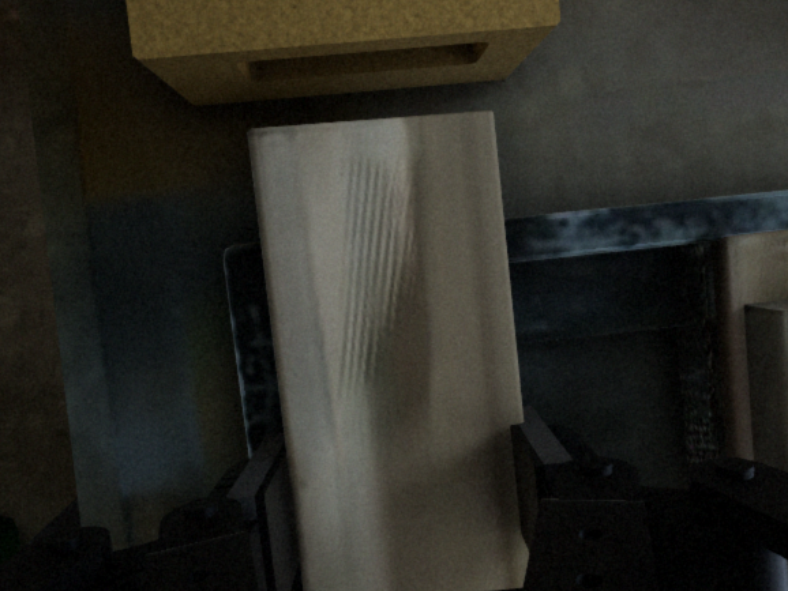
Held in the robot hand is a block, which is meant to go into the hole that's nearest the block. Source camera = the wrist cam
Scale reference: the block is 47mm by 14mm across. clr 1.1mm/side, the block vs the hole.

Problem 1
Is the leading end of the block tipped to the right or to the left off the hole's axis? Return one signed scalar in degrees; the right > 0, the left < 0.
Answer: -1

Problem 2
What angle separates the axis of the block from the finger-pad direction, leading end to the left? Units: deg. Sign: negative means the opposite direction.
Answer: 0

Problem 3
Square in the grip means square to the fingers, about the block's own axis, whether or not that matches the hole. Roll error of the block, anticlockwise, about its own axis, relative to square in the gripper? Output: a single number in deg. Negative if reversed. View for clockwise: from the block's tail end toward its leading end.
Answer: -11

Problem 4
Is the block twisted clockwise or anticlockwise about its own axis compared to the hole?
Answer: clockwise

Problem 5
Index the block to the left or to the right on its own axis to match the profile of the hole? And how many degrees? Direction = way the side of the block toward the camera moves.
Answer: left, 7°

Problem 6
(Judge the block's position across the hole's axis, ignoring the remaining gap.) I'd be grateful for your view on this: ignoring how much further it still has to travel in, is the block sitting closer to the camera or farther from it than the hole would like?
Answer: closer

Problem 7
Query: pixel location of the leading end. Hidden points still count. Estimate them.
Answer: (370, 125)

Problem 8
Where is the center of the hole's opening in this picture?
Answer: (364, 63)

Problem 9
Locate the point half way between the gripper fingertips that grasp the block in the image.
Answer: (403, 472)

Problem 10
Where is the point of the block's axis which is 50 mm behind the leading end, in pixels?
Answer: (397, 375)

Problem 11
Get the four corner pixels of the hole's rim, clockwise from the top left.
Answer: (235, 62), (491, 41), (475, 63), (249, 82)

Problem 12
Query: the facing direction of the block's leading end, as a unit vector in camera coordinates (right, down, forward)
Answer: [-0.11, -0.99, -0.06]

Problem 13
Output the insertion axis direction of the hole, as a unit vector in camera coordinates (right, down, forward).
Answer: [-0.10, -0.99, -0.07]

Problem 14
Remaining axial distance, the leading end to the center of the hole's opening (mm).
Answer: 13.6 mm

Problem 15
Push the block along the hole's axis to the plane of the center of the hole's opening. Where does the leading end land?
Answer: (363, 54)

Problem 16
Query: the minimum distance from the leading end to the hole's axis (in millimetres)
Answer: 6.1 mm
